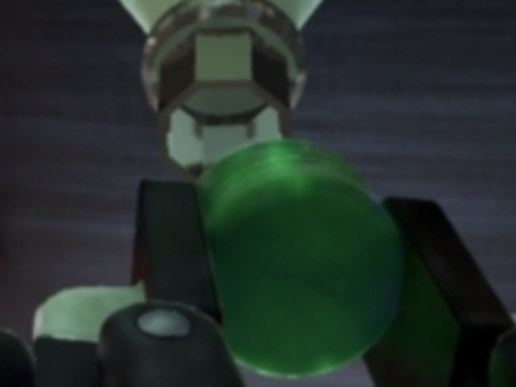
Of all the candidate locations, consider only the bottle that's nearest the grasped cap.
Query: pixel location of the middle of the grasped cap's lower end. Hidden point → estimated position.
(275, 232)
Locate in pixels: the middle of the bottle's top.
(224, 135)
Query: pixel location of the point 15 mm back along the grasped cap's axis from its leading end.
(296, 272)
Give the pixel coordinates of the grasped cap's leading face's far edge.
(282, 322)
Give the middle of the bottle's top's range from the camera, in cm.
19.7 cm
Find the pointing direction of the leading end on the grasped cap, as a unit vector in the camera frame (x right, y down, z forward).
[-0.05, -0.32, 0.95]
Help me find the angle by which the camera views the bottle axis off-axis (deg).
35.0 deg
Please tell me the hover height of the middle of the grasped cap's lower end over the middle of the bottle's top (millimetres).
25.9 mm
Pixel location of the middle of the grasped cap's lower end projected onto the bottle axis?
(225, 249)
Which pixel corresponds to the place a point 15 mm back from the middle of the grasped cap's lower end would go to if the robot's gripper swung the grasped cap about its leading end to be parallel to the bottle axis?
(279, 310)
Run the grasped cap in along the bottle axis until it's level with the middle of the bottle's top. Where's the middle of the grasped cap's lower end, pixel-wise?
(268, 118)
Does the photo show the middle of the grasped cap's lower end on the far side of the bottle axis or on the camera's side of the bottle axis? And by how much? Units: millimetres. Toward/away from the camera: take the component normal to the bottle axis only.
Camera's side, 2.6 mm
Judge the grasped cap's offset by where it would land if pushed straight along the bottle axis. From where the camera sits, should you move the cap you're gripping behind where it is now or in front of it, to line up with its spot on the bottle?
Behind
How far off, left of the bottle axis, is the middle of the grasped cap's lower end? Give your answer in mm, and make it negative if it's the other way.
-6.5
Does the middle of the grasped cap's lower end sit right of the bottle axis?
Yes
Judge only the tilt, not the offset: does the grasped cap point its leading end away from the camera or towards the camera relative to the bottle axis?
Away
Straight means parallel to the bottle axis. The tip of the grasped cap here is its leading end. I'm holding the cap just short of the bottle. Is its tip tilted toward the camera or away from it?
Away from the camera.
